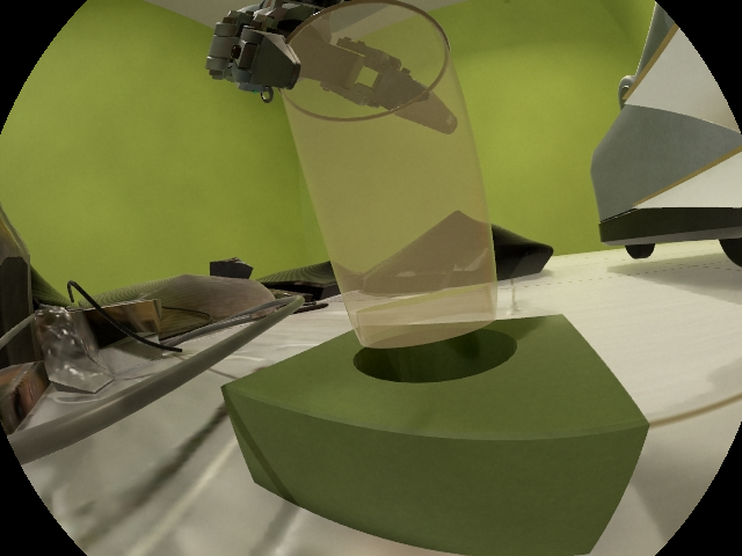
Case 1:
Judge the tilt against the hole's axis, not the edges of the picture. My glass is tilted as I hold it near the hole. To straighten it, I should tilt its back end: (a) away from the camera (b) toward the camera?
b
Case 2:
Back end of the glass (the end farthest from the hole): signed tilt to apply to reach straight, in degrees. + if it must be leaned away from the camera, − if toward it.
-4°
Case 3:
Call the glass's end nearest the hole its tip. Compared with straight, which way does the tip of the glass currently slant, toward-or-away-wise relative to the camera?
Toward the camera
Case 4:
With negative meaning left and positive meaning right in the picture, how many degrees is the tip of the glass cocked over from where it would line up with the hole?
5°
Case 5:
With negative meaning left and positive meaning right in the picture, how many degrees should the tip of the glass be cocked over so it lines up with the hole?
-5°
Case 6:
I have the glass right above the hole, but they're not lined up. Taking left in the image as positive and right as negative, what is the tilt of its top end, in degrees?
5°
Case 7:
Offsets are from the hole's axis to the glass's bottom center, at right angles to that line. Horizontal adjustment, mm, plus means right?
1.3 mm
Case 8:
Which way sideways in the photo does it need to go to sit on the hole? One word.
right
